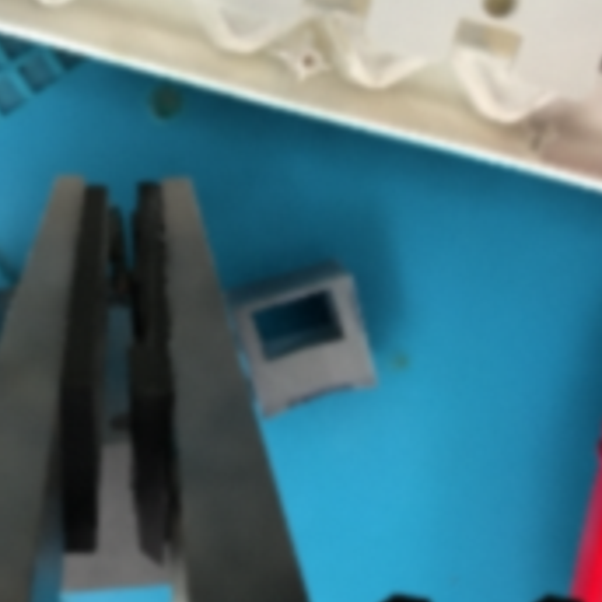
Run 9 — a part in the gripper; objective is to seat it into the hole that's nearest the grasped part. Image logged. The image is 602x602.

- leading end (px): (123, 306)
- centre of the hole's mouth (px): (133, 421)
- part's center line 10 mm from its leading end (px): (115, 235)
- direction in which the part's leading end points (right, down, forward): [0.11, 0.98, 0.19]
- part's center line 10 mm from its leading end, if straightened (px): (115, 235)
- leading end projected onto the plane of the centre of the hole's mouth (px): (136, 414)

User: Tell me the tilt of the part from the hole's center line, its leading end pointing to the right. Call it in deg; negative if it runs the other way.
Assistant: 0

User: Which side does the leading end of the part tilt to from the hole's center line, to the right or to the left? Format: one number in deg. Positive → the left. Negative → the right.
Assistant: 0

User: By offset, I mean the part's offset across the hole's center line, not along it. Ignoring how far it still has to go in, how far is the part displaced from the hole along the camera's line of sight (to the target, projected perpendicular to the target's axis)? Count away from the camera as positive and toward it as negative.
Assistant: +1.9 mm
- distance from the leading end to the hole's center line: 2.0 mm
